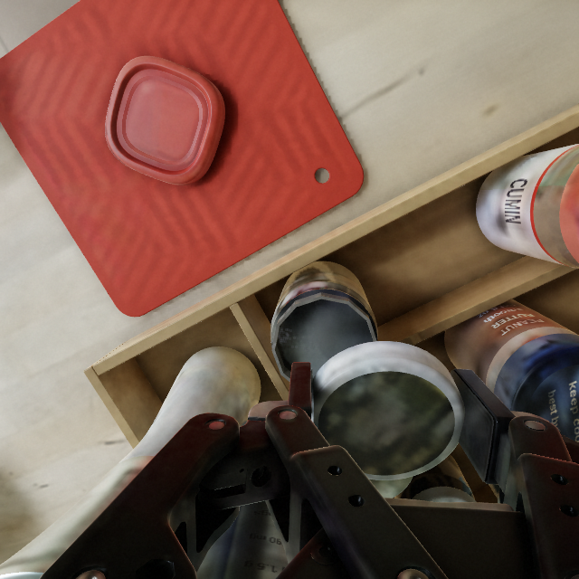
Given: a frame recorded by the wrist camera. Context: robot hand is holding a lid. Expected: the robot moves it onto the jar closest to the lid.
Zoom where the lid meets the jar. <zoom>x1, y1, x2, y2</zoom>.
<zoom>190, 220, 540, 570</zoom>
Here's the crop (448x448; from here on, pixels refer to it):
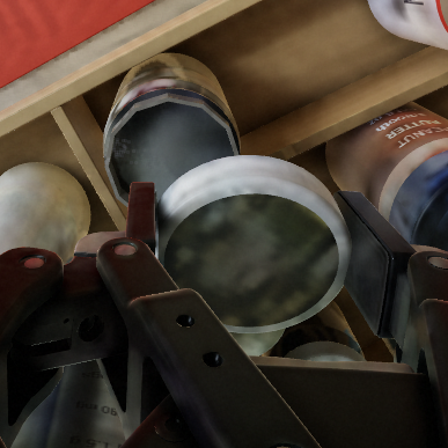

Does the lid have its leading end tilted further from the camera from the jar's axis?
No

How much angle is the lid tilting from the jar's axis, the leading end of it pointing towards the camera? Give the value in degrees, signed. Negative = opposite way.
+14

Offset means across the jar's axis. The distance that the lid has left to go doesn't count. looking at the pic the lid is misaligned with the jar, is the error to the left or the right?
to the right

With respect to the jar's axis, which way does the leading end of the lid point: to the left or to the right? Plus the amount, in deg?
Right, 3°

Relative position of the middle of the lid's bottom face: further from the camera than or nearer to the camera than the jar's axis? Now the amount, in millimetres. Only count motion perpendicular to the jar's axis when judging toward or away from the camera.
Further, 10.3 mm
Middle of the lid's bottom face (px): (243, 234)
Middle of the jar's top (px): (171, 163)
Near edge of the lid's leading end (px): (231, 154)
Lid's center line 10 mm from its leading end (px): (248, 259)
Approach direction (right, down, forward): [0.07, -0.20, 0.98]
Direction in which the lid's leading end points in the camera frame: [0.07, -0.43, 0.90]
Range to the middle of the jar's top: 20.0 cm
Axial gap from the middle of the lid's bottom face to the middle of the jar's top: 40.8 mm
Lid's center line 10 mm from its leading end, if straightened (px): (248, 251)
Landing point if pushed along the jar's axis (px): (228, 182)
